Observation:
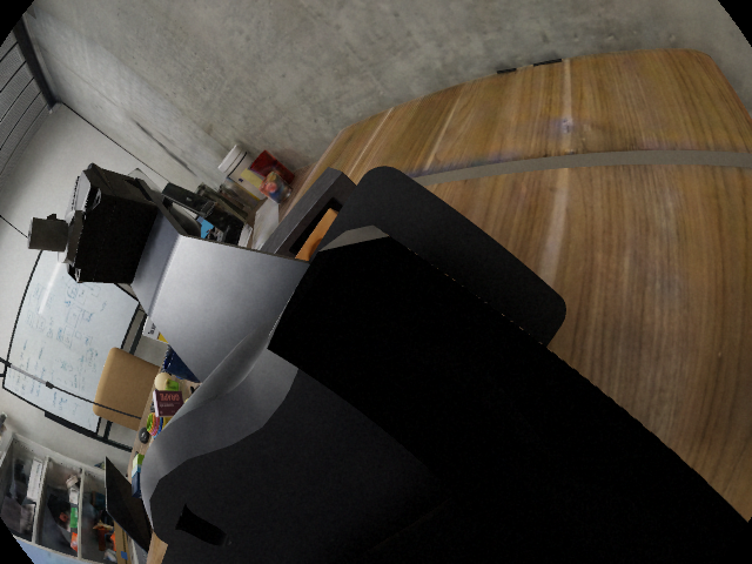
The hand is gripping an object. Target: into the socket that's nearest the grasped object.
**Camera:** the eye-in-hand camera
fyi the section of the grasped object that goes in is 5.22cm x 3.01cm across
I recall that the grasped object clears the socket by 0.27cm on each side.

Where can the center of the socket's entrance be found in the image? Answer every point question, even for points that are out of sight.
[326, 234]

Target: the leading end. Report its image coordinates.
[326, 240]

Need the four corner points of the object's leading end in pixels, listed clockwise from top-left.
[330, 205], [358, 223], [322, 273], [293, 259]

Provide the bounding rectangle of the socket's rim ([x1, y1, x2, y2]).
[288, 194, 363, 272]

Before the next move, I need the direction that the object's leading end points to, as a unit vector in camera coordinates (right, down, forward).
[-0.44, -0.52, 0.73]

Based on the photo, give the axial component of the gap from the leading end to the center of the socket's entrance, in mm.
7 mm

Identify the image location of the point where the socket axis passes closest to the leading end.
[329, 237]

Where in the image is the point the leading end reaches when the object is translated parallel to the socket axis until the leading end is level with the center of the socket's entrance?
[323, 238]

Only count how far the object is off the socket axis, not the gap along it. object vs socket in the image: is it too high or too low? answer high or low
low

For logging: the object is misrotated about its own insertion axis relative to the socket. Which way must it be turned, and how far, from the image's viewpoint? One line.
clockwise 8 degrees

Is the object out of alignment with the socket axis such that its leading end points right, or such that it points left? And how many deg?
Right, 2 degrees

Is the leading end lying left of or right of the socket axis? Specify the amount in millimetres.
Left, 3 mm

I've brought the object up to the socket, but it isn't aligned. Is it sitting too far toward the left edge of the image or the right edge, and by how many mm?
The left edge, 3 mm

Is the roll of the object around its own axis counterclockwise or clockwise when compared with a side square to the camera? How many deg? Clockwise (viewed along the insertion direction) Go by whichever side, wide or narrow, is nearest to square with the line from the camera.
Counterclockwise, 21 degrees

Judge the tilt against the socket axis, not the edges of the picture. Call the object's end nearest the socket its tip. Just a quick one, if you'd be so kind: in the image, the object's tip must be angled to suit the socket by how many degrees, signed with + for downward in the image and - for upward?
+5°

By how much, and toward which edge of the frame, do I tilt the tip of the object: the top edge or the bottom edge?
5° toward the bottom edge
